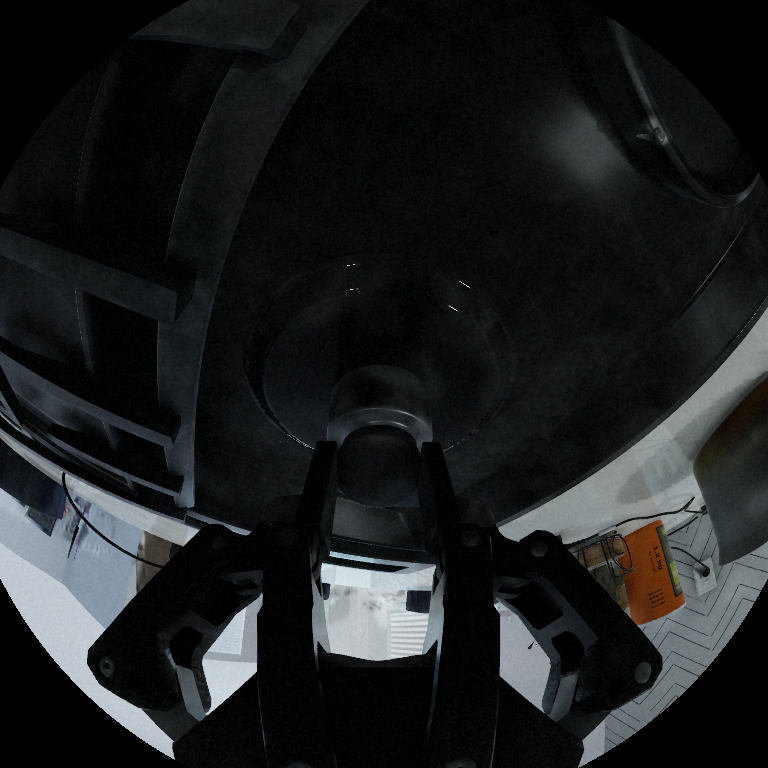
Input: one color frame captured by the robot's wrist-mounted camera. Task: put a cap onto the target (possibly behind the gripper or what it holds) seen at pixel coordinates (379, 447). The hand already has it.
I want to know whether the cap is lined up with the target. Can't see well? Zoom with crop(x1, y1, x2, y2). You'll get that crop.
crop(320, 390, 450, 520)
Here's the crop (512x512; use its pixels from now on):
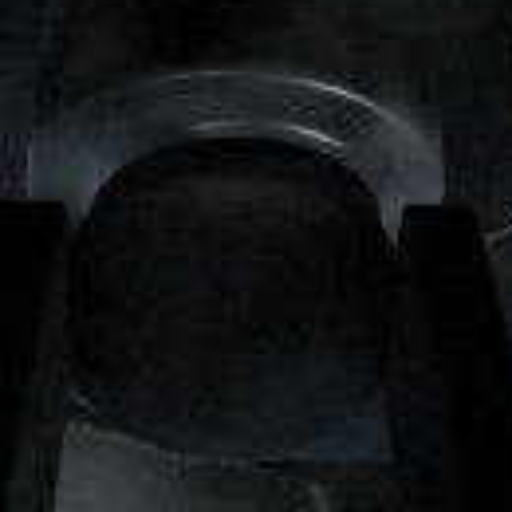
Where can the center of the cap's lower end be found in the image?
[230, 300]
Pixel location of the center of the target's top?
[234, 227]
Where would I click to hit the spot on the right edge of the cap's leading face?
[401, 299]
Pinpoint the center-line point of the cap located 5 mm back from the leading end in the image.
[230, 328]
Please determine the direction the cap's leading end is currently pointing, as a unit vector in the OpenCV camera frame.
[-0.01, -0.30, 0.96]
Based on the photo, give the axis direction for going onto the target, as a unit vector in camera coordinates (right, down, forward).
[0.00, -0.69, 0.72]
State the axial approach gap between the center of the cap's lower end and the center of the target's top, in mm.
9.1
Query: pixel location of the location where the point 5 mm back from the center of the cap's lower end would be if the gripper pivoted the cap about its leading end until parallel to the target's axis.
[230, 343]
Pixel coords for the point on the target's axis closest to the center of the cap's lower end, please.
[233, 301]
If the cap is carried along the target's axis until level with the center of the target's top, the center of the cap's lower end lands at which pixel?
[231, 226]
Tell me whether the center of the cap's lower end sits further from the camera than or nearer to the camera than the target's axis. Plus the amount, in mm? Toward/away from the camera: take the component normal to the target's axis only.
0.3 mm nearer
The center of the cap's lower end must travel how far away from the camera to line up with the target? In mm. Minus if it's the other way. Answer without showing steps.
0.3
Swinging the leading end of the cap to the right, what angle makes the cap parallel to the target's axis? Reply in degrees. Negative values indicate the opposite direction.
0
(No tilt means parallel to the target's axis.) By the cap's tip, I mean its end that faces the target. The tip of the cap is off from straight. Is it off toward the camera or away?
away
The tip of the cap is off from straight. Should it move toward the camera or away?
toward
